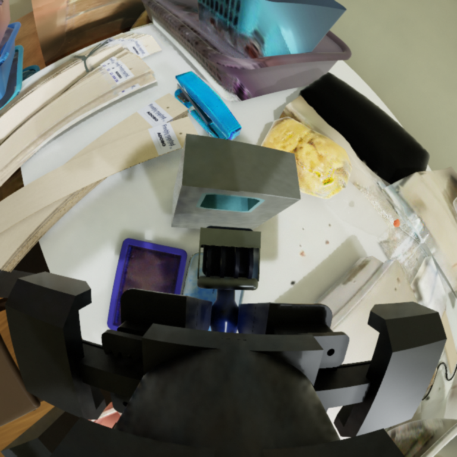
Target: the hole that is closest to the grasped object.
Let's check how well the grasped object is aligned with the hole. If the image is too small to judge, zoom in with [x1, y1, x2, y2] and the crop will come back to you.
[110, 150, 360, 400]
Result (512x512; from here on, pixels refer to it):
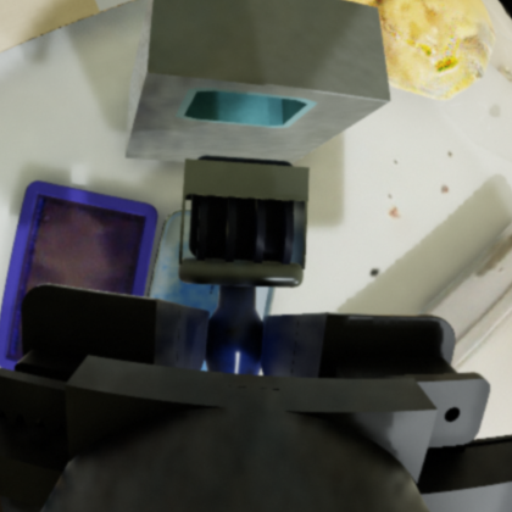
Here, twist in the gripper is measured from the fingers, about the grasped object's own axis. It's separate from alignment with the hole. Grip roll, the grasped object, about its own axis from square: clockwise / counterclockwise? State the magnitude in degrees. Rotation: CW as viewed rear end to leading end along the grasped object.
Clockwise, 6°
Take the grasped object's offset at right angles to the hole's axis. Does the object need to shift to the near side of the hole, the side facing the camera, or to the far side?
far
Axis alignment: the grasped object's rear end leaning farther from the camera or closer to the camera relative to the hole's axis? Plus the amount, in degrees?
Farther, 5°
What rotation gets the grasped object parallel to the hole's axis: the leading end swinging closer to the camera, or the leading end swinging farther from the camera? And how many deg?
Farther, 5°
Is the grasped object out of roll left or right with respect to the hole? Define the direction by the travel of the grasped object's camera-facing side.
Left
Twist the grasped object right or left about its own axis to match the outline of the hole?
Right
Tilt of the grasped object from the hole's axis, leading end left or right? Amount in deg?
Right, 3°
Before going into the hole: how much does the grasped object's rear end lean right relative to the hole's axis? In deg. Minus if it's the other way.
-3
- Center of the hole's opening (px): (243, 109)
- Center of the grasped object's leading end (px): (244, 159)
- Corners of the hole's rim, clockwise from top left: (198, 89), (310, 101), (280, 126), (182, 117)
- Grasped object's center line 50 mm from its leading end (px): (236, 307)
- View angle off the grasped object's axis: 80°
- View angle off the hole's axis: 69°
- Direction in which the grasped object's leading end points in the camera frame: [0.05, -0.98, 0.17]
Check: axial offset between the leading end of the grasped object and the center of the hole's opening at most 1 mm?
No
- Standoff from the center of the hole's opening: 26.5 mm
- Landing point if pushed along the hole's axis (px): (243, 88)
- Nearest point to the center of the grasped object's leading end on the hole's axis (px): (244, 174)
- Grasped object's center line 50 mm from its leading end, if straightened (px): (245, 308)
